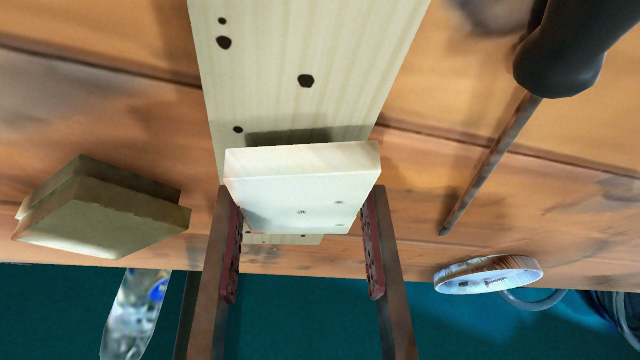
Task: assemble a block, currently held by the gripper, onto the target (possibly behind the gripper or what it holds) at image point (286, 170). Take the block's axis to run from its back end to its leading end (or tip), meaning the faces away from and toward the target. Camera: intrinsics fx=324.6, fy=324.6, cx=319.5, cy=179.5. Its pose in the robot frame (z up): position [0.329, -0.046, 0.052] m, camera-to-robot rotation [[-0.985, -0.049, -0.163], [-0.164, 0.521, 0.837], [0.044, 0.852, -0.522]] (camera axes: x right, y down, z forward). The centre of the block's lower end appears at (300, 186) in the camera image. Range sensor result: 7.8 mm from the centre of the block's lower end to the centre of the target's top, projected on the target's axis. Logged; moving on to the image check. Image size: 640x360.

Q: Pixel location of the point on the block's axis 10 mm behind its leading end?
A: (300, 209)

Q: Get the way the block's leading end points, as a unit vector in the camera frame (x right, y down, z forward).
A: [-0.03, -0.92, 0.39]

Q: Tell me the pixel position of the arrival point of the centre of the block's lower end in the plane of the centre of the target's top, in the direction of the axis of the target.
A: (299, 170)

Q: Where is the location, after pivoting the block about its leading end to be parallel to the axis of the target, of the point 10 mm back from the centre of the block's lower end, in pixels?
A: (300, 207)

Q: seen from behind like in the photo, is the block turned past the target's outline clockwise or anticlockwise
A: anticlockwise

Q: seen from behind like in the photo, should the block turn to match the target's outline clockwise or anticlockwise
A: clockwise

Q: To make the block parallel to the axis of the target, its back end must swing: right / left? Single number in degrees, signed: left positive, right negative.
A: -0.4

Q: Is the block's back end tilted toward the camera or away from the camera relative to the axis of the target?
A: away

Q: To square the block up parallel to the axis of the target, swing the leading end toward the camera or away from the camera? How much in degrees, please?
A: away, 8.4°

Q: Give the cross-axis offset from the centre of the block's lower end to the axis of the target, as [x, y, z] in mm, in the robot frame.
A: [5.7, 0.6, 0.0]

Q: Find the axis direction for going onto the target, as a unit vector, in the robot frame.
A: [0.00, 0.00, -1.00]

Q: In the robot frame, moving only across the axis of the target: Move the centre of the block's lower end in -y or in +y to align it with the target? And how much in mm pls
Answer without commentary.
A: +y, 0.6 mm
